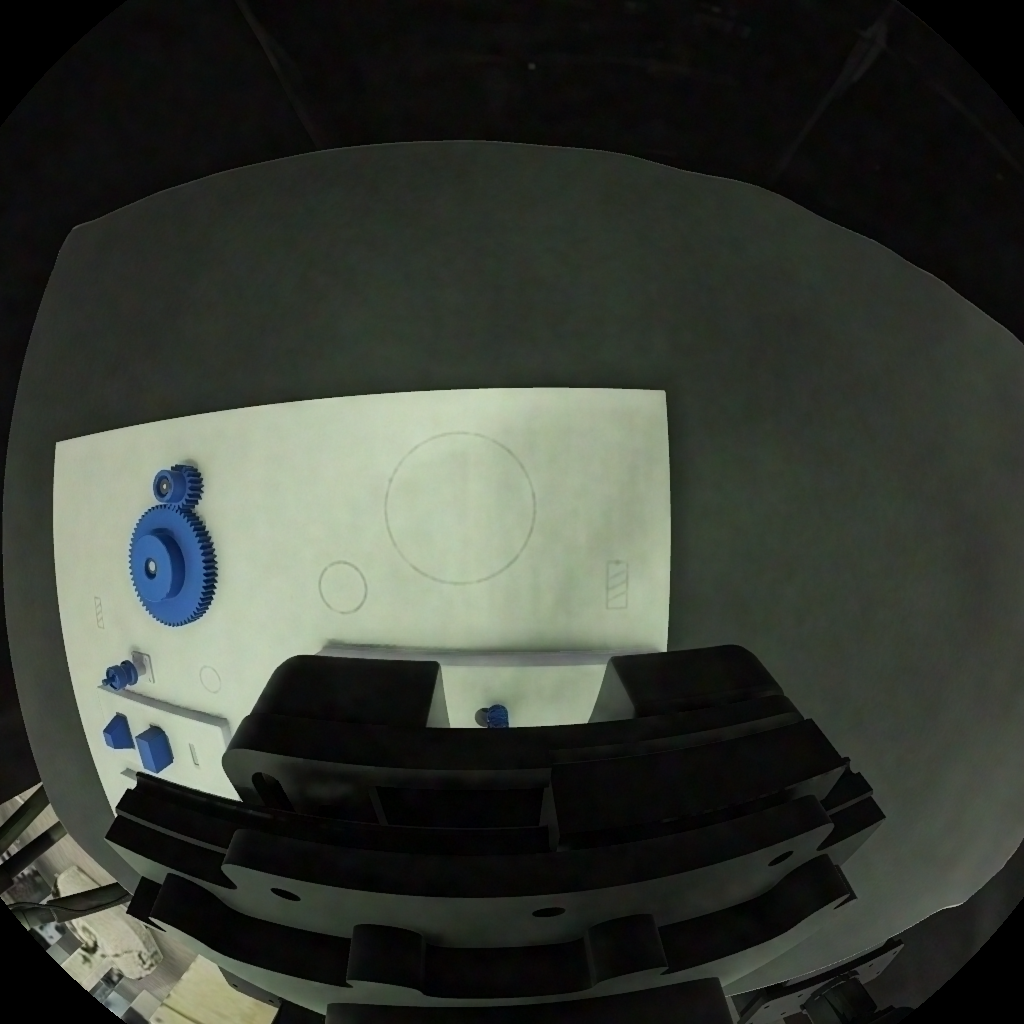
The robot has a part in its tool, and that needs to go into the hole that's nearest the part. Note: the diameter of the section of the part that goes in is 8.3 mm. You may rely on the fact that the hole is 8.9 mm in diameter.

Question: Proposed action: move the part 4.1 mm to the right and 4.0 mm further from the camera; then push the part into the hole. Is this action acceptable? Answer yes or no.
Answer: No. That move goes the wrong way. Tilt the part's tail end 5 deg to the left and 5 deg nearer to the camera, pivoting on its leading end. Move the part 4.1 mm to the left and 4.0 mm further from the camera. Then guide it straight in.
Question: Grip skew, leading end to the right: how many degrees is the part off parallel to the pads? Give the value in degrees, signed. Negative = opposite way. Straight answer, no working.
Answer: 1
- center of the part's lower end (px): [497, 712]
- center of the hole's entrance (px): [485, 717]
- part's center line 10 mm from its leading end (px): [497, 725]
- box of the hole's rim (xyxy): [474, 708, 497, 727]
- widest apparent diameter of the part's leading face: 21 px
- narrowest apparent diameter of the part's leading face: 17 px
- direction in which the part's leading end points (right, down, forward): [-0.05, -0.09, 0.99]
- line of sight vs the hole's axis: 27 deg
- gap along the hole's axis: 1.5 mm
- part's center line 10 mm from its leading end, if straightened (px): [495, 723]
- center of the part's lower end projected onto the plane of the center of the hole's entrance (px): [497, 710]
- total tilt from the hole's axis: 7 deg
